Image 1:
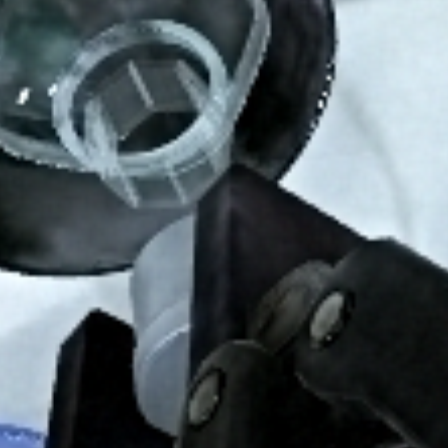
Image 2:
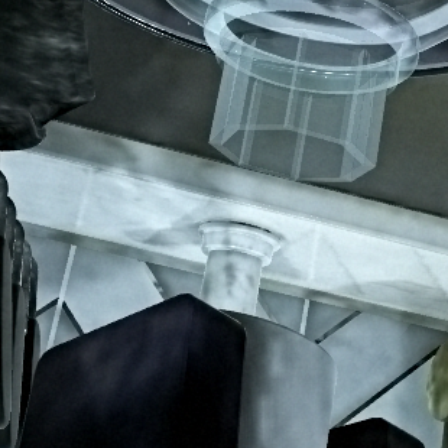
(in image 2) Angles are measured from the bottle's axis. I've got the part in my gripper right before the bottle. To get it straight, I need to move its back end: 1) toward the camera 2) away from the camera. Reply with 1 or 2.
2

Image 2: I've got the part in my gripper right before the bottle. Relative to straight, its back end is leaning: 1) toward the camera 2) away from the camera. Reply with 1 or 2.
1

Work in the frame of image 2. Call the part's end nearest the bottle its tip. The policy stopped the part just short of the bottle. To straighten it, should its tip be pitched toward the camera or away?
Its tip should be pitched toward the camera.

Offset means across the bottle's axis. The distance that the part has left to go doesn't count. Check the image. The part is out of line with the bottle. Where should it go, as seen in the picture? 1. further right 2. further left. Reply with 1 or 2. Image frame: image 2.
1

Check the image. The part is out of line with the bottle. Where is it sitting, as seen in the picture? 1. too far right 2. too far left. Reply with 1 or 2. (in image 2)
2
